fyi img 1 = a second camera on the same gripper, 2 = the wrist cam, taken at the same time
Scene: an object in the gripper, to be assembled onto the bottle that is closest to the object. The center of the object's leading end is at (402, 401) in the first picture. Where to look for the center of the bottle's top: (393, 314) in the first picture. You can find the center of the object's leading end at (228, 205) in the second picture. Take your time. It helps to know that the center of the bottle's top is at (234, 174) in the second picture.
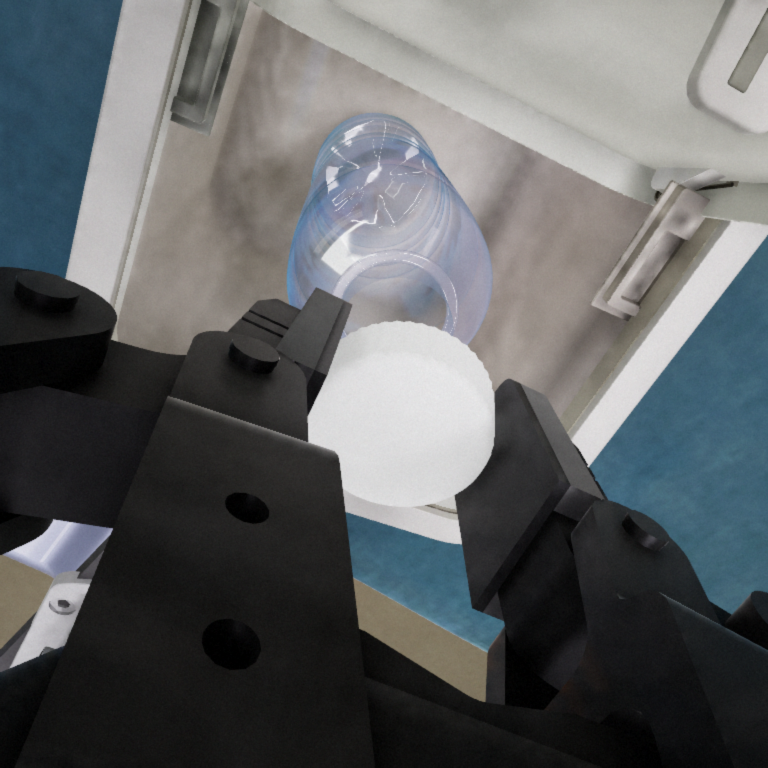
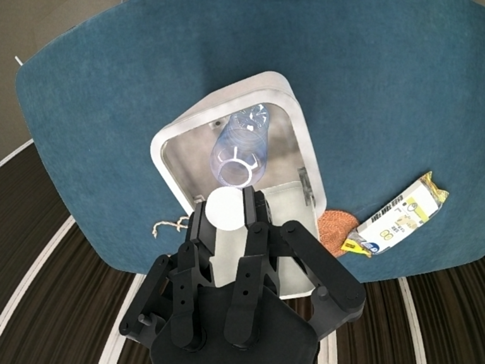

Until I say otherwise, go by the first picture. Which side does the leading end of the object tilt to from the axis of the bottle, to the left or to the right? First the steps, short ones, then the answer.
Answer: Leading end at (402, 401)
10 mm back along its center line: (397, 435)
If it were straight, that would be at (407, 434)
The difference has a component of 10.1 px to the left
At about 6.21 px/mm, that's 10.1 / 6.21 = 1.6 mm
Its tail end leans asin(1.6 / 10) = 9° that way, so its leading end points to the right
Final answer: Right
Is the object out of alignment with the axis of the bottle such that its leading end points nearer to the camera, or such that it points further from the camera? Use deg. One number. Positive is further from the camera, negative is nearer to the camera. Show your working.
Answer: Leading end at (402, 401)
10 mm back along its center line: (397, 435)
If it were straight, that would be at (407, 434)
The difference has a component of 0.7 px further from the camera
At about 5.07 px/mm, that's 0.7 / 5.07 = 0.1 mm
Its tail end leans asin(0.1 / 10) = 1° that way, so its leading end points nearer to the camera
Final answer: -1
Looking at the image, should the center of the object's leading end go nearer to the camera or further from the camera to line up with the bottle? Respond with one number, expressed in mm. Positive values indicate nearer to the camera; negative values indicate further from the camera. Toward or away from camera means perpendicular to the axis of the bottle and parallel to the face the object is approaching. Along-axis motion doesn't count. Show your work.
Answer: The first picture: leading end at (402, 401), bottle at (393, 314)
The second picture: leading end at (228, 205), bottle at (234, 174)
Let g be the gap along the axis, d the offset away from the first picture's camera, and s the offset to the right in the first picture
s ≈ -0.5 mm
In the first picture it looks 15.2 mm out along the axis: 0.41 g + 0.91 d = 15.2
In the second picture it looks 23.1 mm out along the axis: 0.56 g - 0.29 d + 0.78 s = 23.1
Solving: g = 41.0 mm, d = -1.8 mm
Final answer: -1.8
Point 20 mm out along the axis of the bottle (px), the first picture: (399, 354)
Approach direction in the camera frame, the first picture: [-0.04, -0.51, 0.86]
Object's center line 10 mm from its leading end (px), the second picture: (226, 213)
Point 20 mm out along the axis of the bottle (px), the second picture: (230, 187)
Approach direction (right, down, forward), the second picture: [0.13, -0.57, 0.81]
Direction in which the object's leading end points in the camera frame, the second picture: [0.05, -0.45, 0.89]
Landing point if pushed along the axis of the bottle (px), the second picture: (236, 174)
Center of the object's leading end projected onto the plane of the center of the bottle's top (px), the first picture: (390, 307)
